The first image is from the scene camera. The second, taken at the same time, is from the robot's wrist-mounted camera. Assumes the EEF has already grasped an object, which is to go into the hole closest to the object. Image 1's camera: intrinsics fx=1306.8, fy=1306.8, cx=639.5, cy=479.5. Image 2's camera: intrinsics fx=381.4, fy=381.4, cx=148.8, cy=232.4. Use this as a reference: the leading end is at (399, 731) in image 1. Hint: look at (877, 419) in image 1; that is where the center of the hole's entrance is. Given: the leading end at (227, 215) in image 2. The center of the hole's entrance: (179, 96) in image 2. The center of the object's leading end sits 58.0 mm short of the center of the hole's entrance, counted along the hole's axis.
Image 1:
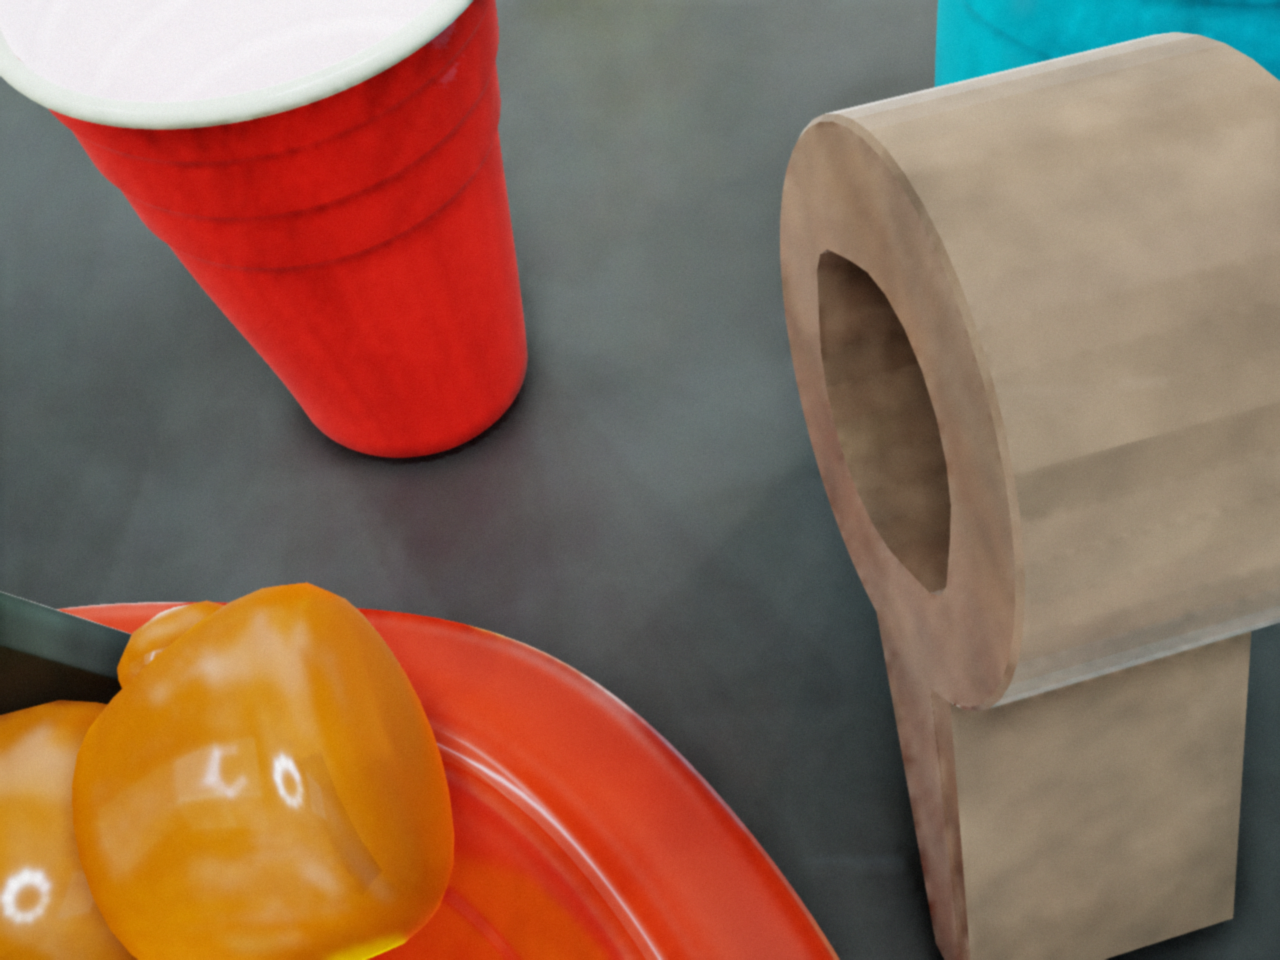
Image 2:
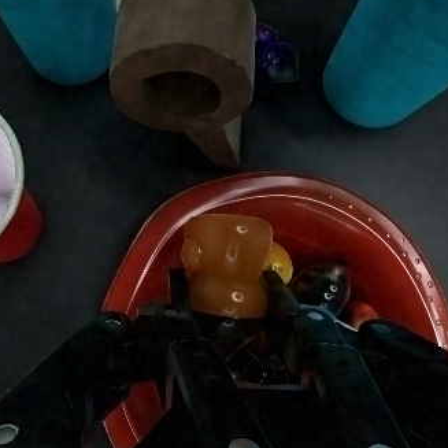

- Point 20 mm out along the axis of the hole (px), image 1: (708, 464)
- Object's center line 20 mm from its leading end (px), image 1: (208, 814)
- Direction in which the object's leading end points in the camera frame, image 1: [0.91, -0.40, -0.05]
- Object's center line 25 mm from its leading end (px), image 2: (223, 274)
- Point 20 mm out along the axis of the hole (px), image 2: (176, 134)
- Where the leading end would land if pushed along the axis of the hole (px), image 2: (232, 95)
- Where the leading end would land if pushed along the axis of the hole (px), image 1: (973, 569)

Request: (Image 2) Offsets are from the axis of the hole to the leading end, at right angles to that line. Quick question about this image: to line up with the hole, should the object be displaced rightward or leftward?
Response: It should be displaced leftward.

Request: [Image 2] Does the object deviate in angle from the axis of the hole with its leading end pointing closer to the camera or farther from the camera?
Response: Closer

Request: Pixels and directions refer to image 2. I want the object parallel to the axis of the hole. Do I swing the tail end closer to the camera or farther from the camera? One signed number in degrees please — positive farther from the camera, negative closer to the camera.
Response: -12.4

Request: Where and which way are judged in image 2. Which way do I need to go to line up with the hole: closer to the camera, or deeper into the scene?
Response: Deeper into the scene.

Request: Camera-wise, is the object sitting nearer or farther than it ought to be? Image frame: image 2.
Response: nearer
